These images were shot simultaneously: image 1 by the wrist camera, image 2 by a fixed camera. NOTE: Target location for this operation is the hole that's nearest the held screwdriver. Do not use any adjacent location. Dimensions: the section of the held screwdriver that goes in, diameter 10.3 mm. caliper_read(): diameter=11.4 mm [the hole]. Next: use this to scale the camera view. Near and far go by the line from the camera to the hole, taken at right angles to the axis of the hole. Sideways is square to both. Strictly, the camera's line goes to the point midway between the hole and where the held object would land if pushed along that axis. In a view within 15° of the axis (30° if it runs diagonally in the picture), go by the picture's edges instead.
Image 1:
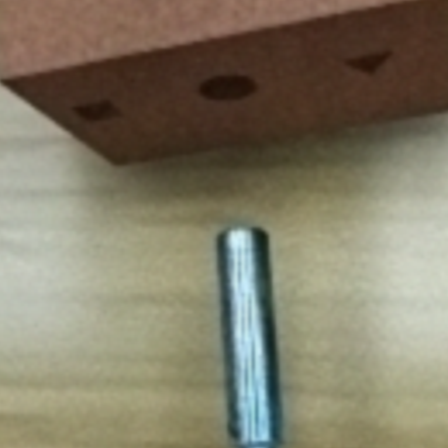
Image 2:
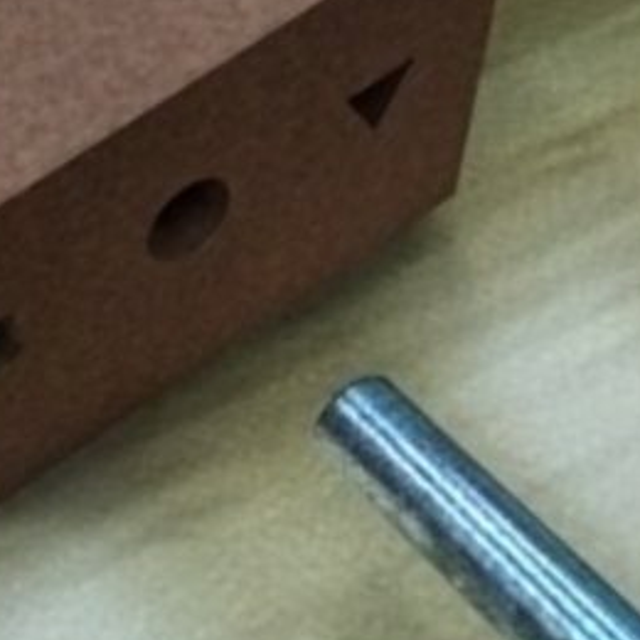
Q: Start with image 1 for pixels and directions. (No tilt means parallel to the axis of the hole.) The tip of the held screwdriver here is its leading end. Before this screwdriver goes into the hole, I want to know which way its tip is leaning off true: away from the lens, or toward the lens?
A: Away from the lens
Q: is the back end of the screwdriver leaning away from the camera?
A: no
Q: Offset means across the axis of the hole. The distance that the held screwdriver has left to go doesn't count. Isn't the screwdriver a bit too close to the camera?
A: No
